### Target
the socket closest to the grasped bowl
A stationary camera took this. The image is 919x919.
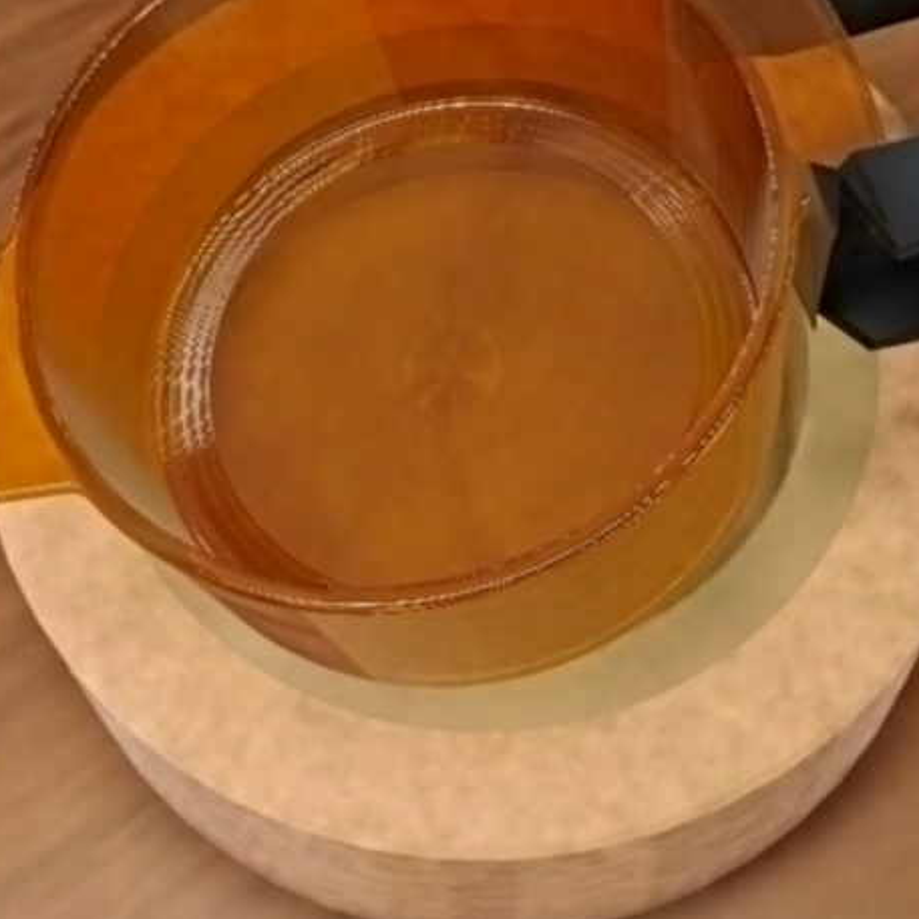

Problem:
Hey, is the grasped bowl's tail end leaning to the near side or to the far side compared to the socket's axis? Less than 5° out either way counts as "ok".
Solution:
ok
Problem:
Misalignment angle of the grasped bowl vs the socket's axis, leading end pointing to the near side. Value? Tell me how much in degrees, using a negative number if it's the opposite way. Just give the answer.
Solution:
-1
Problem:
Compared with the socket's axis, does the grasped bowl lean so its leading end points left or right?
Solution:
right
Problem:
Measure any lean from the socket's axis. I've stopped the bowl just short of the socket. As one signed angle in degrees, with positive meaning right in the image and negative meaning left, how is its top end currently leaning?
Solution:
-8°
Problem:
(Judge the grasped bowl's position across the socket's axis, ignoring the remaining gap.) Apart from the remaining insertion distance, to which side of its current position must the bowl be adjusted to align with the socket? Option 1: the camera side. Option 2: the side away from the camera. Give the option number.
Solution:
2
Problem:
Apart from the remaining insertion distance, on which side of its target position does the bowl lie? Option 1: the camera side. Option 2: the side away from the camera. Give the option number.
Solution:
1
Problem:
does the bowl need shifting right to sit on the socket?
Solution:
yes
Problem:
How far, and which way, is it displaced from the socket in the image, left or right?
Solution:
3.7 mm left
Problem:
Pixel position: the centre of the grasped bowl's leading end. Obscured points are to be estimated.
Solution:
(455, 376)
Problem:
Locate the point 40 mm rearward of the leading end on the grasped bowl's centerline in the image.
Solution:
(388, 225)
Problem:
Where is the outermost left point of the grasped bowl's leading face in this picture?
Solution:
(144, 415)
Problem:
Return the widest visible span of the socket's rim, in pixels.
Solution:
646 px
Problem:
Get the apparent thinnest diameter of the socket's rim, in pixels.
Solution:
579 px
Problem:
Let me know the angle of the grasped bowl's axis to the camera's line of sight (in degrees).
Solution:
25°
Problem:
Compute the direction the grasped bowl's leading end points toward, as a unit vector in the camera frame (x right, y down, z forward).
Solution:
[0.19, 0.34, 0.92]
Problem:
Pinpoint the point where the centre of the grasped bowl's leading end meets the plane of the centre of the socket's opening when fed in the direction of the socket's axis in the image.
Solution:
(459, 425)
